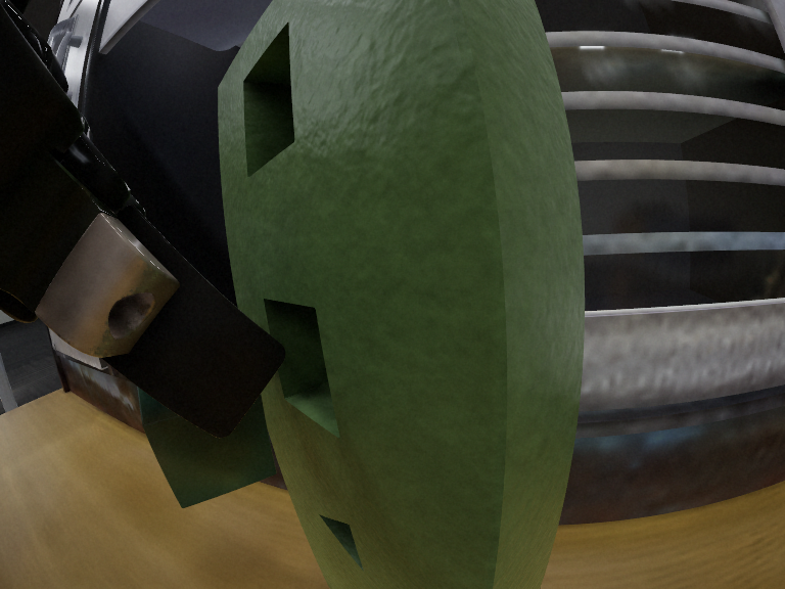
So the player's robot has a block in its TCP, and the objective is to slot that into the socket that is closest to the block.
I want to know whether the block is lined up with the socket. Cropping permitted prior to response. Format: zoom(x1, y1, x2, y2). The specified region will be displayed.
zoom(100, 319, 370, 589)
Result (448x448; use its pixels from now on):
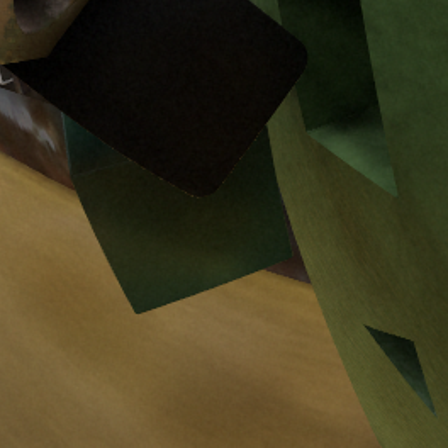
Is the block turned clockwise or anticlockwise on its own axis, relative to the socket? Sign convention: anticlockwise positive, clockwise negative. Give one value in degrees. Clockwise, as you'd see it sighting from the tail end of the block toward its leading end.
-13.4
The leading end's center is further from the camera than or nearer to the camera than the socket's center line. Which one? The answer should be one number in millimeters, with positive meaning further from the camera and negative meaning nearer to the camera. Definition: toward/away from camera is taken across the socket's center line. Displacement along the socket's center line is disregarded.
13.9
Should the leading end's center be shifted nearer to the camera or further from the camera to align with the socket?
Nearer
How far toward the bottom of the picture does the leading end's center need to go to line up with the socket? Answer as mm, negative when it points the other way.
-6.2
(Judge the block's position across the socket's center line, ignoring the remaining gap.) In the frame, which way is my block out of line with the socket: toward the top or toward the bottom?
bottom
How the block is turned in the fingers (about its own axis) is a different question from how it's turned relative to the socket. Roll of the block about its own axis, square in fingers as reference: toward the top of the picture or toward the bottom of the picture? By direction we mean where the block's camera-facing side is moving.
Down
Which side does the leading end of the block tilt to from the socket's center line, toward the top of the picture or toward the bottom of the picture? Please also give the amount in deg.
Down, 1.5°
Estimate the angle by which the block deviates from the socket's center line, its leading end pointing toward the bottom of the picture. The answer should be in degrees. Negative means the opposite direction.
1.5
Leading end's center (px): [247, 146]
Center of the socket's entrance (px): [325, 73]
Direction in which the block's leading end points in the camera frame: [0.75, -0.17, 0.64]
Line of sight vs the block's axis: 78.9°
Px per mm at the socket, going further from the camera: 2.6
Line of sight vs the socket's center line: 69.0°
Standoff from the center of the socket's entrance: 11.0 mm
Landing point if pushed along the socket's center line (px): [311, 123]
